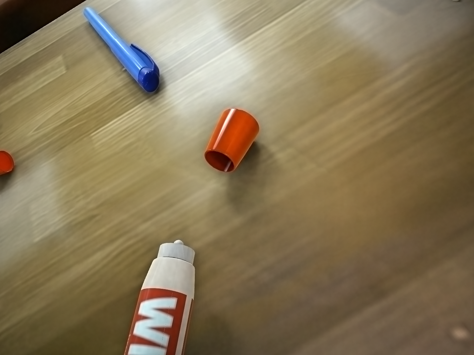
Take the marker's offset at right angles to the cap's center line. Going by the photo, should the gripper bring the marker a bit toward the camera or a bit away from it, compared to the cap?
A bit away from the camera, 4.3 mm.
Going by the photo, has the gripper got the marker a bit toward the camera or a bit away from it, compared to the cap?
A bit toward the camera, 4.3 mm.
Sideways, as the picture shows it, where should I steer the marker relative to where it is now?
Further left
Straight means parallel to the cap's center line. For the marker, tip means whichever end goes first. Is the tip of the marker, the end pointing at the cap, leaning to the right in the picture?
No
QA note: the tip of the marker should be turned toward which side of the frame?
Right
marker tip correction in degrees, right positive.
15
